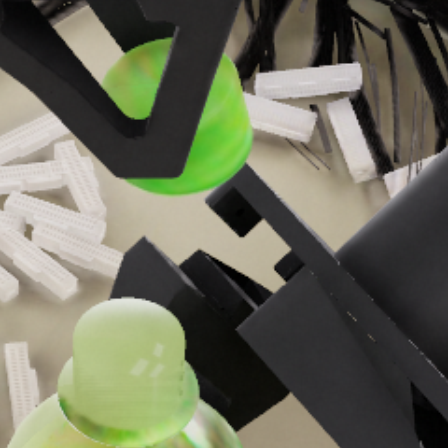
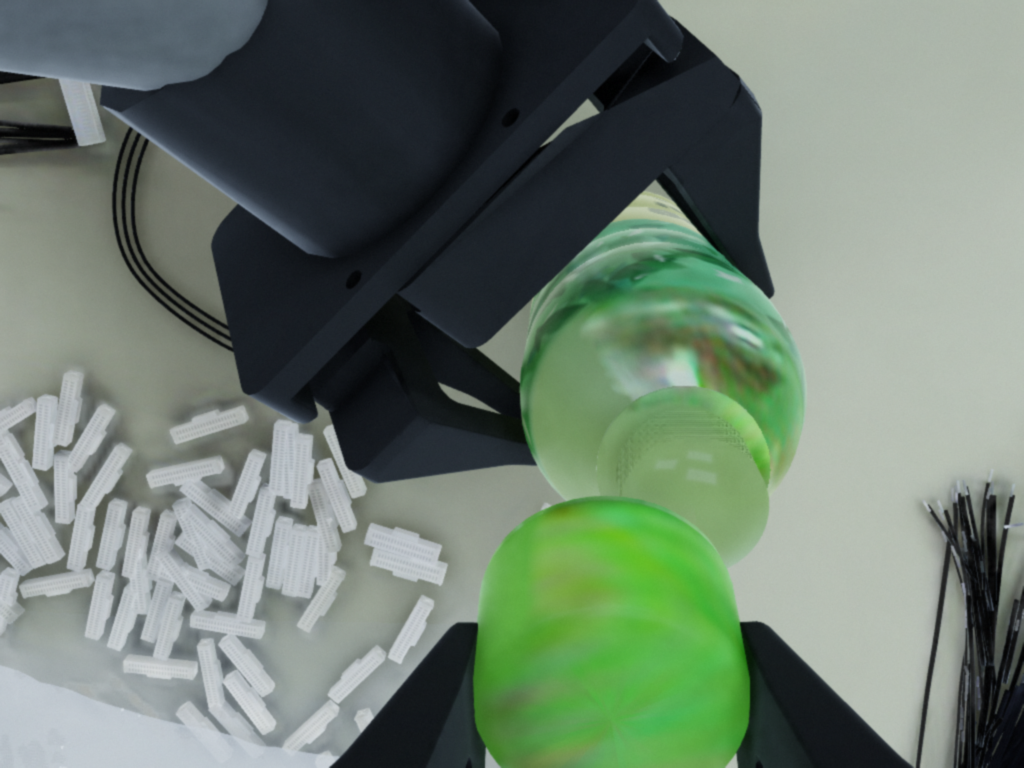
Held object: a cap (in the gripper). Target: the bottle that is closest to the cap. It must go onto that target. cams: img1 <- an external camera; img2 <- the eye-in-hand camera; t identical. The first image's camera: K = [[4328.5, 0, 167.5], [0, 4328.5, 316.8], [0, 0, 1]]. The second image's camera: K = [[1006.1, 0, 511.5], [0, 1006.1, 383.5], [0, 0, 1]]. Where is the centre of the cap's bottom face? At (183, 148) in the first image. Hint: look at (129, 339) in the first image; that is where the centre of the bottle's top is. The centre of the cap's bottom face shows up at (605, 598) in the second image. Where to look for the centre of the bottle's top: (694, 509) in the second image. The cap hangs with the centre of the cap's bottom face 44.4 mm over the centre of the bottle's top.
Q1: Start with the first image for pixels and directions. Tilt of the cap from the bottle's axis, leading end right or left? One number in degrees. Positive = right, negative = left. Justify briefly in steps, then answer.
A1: Leading end at (183, 148)
10 mm back along its center line: (175, 113)
If it were straight, that would be at (185, 114)
The difference has a component of 9.5 px left
At about 4.79 px/mm, that's 9.5 / 4.79 = 2.0 mm
Its tail end leans asin(2.0 / 10) = 12° that way, so its leading end points right
Answer: 12

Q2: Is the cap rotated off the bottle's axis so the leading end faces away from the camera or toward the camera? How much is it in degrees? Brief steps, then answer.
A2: If it were straight, the cap would be seen about 45° from end-on
It's seen about 47° from end-on
Its tail end leans 47 - 45 = 2° away from the camera, so its leading end points toward the camera
Answer: Toward, 2°

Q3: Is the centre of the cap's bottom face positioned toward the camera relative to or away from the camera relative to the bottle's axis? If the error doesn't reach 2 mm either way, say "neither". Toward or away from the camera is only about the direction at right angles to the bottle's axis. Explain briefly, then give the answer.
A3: The first image: leading end at (183, 148), bottle at (129, 339)
The second image: leading end at (605, 598), bottle at (694, 509)
Let g be the gap along the axis, d the offset away from the first image's camera, and s the offset to the right in the first image
s ≈ 9.5 mm
In the first image it looks 40.7 mm out along the axis: 0.67 g + 0.74 d - 0.01 s = 40.7
In the second image it looks -13.1 mm across the axis (right is positive): -0.99 d + 0.14 s = -13.1
Solving: g = 44.8 mm, d = 14.6 mm
Answer: Away

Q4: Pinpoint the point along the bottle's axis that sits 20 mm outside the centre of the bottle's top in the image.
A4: (131, 275)

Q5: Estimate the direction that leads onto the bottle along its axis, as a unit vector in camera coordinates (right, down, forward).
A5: [-0.04, 0.68, 0.74]

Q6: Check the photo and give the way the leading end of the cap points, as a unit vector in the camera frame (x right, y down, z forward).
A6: [0.16, 0.69, 0.70]

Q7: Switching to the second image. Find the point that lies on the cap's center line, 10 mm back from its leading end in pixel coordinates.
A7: (607, 656)

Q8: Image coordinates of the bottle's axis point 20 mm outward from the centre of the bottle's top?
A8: (710, 563)

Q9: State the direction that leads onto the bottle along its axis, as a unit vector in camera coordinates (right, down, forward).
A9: [0.06, -0.28, 0.96]

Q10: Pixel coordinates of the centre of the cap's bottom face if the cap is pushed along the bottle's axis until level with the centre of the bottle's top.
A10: (597, 466)

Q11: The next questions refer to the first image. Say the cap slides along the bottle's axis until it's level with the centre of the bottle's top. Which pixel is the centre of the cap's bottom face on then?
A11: (175, 291)
